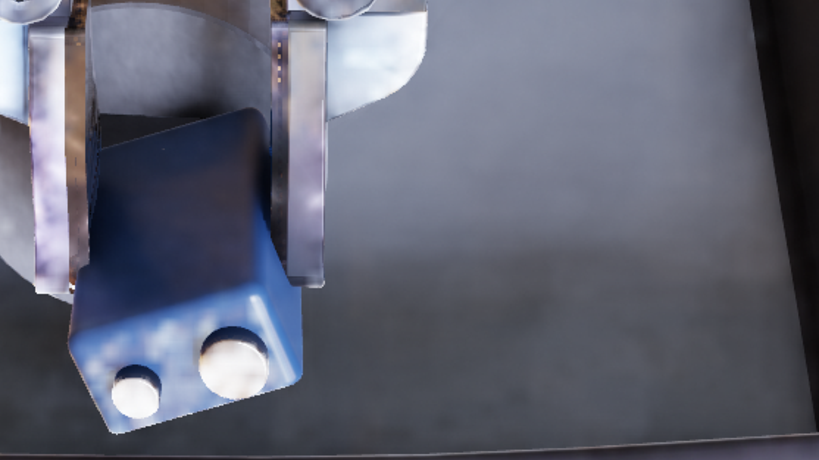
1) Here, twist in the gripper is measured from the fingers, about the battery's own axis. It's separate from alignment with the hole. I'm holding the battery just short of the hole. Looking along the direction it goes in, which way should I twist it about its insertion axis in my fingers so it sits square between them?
Clockwise
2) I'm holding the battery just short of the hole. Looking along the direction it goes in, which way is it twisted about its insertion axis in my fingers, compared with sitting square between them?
Counterclockwise
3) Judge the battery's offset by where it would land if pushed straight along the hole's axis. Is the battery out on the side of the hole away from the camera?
No
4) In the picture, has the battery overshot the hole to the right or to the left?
It has overshot to the right.
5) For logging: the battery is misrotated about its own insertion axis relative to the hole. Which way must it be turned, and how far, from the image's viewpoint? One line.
clockwise 20 degrees
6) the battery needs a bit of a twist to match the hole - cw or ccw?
cw
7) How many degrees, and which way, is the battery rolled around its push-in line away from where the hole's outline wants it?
20° counterclockwise.
